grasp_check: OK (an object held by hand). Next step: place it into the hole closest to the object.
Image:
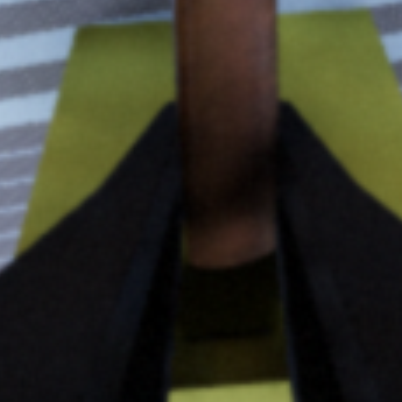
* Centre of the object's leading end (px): (229, 242)
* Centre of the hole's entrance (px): (224, 286)
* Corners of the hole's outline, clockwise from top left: (162, 245), (281, 236), (294, 334), (157, 345)
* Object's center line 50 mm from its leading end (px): (221, 13)
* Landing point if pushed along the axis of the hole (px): (229, 251)
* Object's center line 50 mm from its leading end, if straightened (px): (216, 30)
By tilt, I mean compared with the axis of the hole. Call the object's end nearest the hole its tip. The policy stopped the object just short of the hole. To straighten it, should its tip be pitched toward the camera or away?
Its tip should be pitched away from the camera.
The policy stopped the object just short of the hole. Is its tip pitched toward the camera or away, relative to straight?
Its tip is pitched toward the camera.
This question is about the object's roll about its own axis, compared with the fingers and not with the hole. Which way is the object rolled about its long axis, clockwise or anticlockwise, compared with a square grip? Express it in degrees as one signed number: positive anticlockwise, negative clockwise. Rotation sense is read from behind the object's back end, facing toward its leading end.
+10.8
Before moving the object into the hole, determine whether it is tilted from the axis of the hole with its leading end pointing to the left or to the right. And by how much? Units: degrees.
Left, 1.2°
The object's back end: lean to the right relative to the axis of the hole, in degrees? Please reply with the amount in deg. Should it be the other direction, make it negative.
+1.2
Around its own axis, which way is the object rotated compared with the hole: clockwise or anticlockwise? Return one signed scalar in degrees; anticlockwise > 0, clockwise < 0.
+8.8
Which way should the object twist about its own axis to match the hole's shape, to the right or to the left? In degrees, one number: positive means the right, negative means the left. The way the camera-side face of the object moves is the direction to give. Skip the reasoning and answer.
-8.8
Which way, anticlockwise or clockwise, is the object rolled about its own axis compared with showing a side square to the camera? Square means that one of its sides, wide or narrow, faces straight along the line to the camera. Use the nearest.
Anticlockwise
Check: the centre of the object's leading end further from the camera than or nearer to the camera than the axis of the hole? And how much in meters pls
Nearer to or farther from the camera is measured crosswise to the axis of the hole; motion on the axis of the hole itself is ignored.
Further, 0.0063 m
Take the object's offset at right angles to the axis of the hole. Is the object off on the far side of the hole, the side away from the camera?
Yes
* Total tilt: 4.7°
